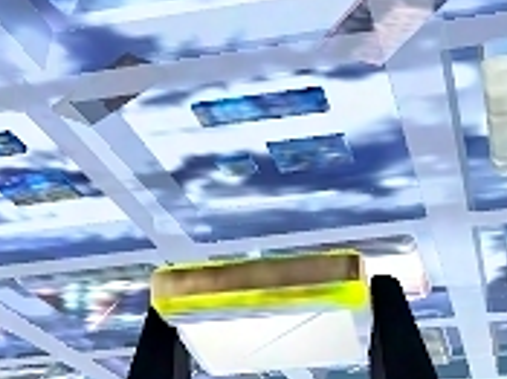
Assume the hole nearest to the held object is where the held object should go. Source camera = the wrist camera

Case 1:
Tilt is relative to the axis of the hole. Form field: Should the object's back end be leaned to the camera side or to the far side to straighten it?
The back end should be leaned 2° to the far side.
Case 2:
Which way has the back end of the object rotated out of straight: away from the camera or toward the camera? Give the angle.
Toward the camera, 2°
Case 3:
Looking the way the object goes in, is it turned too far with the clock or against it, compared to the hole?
With it
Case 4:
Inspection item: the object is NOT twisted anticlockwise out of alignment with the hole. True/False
True
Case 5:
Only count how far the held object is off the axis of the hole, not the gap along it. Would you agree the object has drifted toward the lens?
No
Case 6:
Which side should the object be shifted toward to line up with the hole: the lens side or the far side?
the lens side
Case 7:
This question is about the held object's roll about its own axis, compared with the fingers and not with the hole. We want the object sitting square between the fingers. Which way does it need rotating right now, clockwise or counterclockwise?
It needs rotating clockwise, by 7°.
